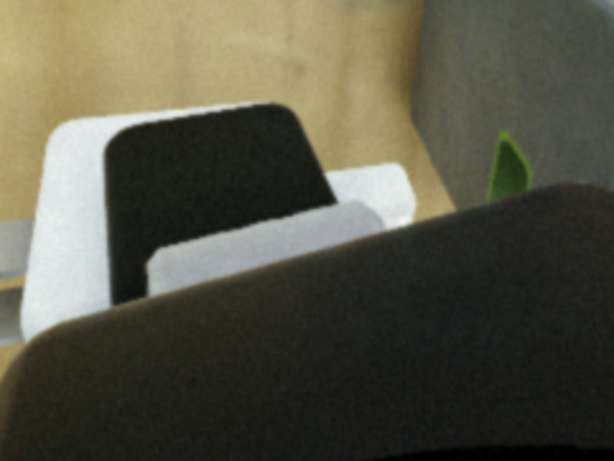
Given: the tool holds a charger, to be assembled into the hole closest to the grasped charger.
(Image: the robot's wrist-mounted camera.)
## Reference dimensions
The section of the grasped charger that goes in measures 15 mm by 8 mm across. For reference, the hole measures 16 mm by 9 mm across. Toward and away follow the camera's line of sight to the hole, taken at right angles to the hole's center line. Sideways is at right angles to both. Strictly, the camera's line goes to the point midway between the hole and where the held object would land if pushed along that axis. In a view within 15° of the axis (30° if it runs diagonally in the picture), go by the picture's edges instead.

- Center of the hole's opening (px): (506, 194)
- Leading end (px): (402, 214)
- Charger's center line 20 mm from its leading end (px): (255, 240)
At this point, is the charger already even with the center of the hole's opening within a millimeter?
No
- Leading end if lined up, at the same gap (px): (397, 212)
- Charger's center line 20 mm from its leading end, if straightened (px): (254, 238)
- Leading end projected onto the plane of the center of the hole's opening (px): (513, 195)
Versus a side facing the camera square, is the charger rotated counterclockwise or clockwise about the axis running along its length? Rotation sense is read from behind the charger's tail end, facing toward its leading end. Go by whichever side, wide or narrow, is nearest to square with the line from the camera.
Counterclockwise
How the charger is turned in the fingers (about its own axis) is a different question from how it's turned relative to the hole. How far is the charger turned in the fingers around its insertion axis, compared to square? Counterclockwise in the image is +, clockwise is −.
-10°
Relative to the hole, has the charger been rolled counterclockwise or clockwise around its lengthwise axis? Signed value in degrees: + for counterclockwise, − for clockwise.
-10
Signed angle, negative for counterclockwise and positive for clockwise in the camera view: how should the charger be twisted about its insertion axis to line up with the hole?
-10°
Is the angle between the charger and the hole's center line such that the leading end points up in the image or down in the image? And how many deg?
1° up
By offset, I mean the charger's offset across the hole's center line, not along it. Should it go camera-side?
No.
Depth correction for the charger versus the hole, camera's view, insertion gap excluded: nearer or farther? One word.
farther
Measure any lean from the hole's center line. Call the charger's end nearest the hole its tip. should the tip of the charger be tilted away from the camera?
no
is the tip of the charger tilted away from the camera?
yes
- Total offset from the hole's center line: 2.2 mm
